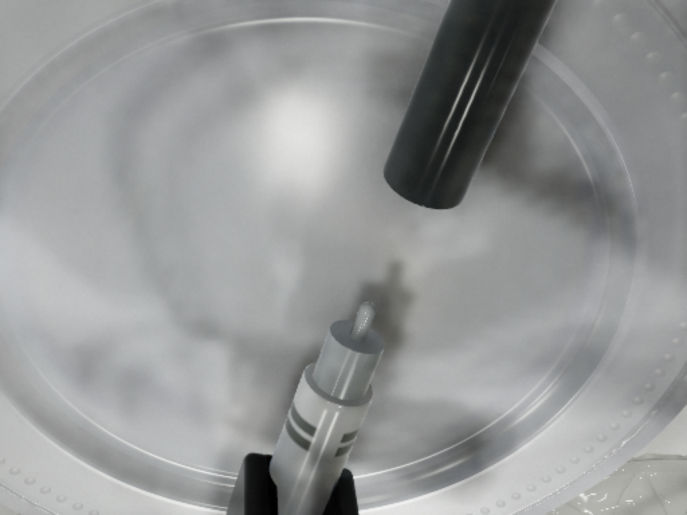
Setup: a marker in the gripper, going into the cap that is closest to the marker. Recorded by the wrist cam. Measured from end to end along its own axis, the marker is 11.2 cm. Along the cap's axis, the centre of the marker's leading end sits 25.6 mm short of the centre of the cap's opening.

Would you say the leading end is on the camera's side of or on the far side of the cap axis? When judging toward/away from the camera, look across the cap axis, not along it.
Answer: Camera's side
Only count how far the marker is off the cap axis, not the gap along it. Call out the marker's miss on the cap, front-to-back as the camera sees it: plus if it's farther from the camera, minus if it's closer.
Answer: -5.8 mm
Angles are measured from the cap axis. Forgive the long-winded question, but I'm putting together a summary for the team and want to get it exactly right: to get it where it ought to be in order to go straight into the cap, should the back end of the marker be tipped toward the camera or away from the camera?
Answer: Away
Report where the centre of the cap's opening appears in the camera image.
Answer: (423, 182)
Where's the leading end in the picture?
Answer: (370, 303)
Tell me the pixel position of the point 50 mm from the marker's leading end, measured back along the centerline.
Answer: (294, 494)
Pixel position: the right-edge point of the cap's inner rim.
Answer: (462, 198)
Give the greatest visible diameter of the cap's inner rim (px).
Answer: 82 px
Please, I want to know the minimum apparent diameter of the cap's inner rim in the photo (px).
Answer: 43 px
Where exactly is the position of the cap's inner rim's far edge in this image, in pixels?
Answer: (431, 163)
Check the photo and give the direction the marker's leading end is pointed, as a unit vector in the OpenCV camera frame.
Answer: [0.31, -0.86, -0.41]
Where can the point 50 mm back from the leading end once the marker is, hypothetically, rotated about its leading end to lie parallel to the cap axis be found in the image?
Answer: (306, 451)
